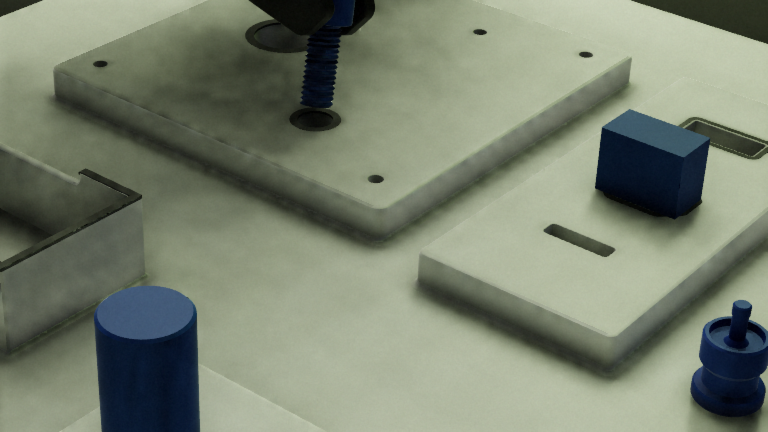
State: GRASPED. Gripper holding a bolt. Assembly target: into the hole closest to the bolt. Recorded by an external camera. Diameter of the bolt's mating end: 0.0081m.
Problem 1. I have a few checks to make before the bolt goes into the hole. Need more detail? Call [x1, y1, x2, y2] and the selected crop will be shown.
[210, 0, 380, 170]
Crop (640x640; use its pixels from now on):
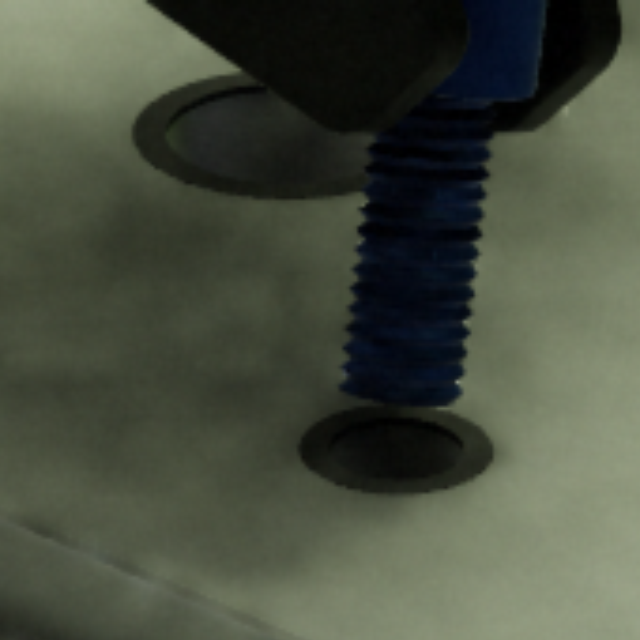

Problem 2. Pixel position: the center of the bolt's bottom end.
[399, 396]

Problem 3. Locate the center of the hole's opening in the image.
[396, 448]

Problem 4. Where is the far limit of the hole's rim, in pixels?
[397, 417]

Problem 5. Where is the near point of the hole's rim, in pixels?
[396, 480]

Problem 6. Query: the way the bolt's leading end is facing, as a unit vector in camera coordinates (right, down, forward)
[-0.13, 0.97, 0.21]

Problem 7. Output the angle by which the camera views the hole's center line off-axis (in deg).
62

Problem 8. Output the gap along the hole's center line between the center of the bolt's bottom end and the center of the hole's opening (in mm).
3.5

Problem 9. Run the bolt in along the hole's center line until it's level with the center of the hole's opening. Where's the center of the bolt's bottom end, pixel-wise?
[398, 444]

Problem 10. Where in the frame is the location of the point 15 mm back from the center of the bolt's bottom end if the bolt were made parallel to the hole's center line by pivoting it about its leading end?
[402, 186]

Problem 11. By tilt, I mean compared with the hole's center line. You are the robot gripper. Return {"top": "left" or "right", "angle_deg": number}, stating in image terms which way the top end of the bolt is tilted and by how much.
{"top": "right", "angle_deg": 6}

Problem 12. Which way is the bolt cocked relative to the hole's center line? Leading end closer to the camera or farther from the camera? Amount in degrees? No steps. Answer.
18° closer

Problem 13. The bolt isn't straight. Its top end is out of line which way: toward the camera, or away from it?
away
